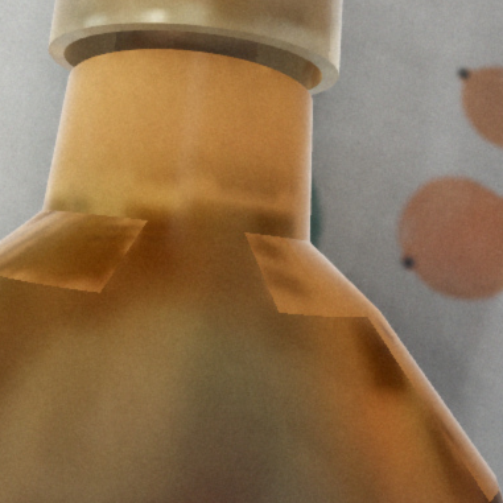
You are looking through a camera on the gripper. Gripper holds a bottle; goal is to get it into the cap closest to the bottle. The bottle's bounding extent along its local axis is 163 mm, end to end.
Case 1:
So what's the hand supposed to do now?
Tilt the bottle's tail end 8° away from the viewer, pivoting on its leading end. Shift the bottle 1.9 mm toward the viewer. Then slide it straight in.
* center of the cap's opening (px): (190, 74)
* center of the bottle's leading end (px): (188, 101)
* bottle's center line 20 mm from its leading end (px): (172, 241)
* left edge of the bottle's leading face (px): (72, 88)
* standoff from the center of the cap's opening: 3.6 mm
